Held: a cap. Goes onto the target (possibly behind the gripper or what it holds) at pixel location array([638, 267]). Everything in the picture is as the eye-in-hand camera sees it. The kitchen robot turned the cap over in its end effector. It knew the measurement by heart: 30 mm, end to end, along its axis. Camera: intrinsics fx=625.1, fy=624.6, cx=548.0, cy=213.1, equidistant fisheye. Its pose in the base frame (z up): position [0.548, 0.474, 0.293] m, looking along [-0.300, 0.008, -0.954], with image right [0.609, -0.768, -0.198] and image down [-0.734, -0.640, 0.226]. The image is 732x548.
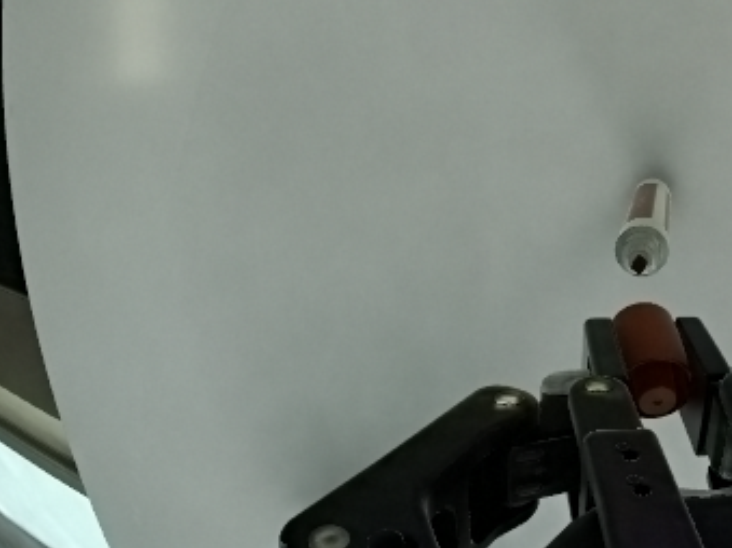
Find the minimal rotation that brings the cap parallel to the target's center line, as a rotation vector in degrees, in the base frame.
[-16, 1, 0]
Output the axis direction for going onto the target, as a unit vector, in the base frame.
[0.00, 0.00, -1.00]
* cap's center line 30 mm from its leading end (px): (657,401)
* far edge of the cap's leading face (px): (635,355)
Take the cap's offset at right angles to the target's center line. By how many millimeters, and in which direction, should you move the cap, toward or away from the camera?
10.3 mm toward the camera
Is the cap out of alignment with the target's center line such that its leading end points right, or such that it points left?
left
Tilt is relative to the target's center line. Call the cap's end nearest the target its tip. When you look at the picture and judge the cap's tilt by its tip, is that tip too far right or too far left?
The tip is too far left.
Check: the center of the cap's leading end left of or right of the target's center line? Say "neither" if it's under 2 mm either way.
right
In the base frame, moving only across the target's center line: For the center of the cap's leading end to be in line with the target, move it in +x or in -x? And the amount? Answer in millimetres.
+x, 6.7 mm
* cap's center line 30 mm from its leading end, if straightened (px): (633,381)
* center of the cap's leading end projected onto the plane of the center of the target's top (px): (645,301)
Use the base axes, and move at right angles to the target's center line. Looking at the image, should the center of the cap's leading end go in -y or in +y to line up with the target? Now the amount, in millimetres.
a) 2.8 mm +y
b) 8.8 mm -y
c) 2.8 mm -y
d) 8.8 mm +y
d
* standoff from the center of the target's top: 21.6 mm
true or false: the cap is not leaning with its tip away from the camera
true
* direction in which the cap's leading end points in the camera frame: [0.00, -0.41, 0.91]
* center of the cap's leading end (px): (641,329)
